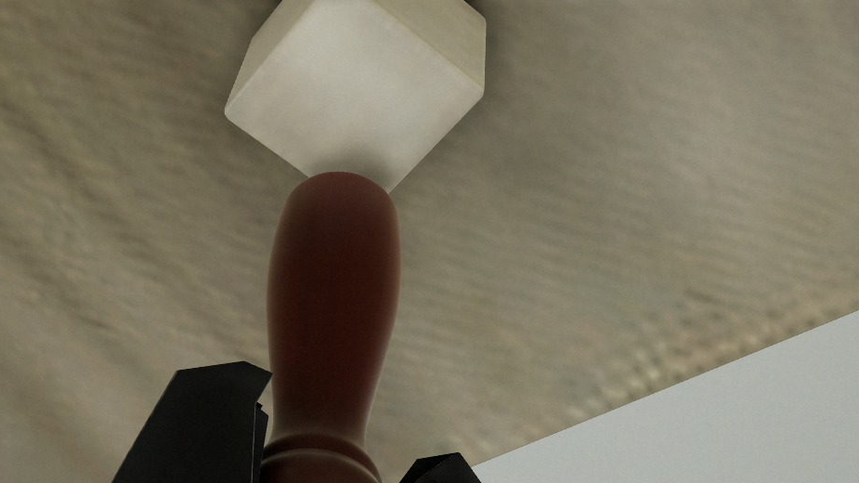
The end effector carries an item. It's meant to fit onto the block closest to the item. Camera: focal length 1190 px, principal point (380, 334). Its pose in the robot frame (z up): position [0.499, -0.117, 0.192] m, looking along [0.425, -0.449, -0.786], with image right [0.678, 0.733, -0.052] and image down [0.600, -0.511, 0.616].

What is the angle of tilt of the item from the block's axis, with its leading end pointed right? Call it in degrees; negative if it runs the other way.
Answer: -1
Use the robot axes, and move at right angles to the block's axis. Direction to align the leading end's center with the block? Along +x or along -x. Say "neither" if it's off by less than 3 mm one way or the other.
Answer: -x
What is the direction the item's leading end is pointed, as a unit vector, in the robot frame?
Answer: [-0.01, -0.02, -1.00]
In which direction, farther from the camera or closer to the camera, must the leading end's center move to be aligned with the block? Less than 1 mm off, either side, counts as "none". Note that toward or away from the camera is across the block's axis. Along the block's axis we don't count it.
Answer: Closer
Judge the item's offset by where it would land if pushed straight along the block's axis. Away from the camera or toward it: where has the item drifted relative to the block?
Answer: Away from it
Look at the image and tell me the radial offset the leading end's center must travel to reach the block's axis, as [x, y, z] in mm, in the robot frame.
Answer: [-9.7, 10.8, 0.0]
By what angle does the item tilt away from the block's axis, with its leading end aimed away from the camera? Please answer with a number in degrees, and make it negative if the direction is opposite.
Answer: 1
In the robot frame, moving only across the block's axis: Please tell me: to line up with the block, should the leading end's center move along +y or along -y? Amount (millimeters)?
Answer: 10.8 mm +y
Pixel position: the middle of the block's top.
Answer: (351, 106)
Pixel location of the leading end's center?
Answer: (340, 219)
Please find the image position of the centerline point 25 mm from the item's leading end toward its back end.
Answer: (330, 318)
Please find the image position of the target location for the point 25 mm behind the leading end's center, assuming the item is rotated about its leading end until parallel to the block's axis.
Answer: (325, 319)
